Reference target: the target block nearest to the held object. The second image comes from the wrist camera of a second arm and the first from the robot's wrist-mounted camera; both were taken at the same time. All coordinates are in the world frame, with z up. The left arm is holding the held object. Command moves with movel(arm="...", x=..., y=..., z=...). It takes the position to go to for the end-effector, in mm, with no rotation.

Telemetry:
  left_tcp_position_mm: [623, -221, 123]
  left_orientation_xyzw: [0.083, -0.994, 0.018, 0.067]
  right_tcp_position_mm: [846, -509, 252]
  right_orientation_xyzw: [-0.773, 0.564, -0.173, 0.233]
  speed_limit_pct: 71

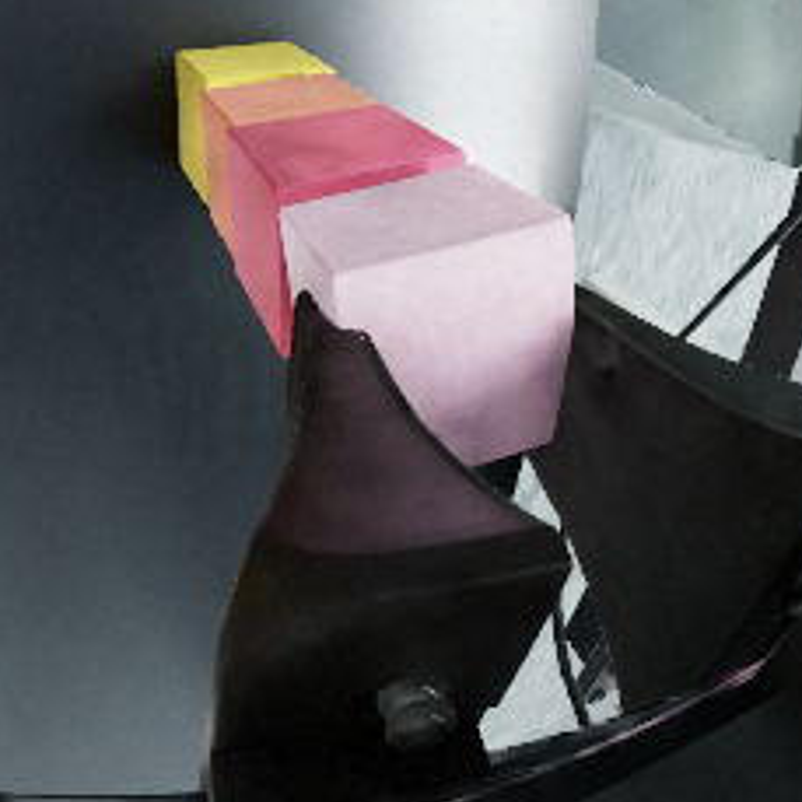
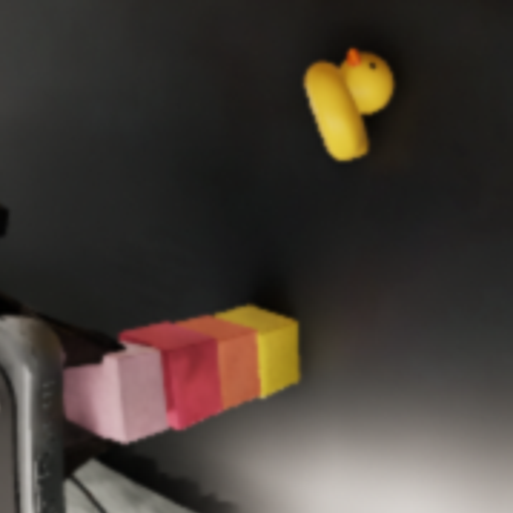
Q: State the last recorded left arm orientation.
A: [0.083, -0.994, 0.018, 0.067]
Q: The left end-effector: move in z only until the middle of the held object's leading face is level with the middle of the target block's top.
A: movel(arm="left", x=623, y=-221, z=115)
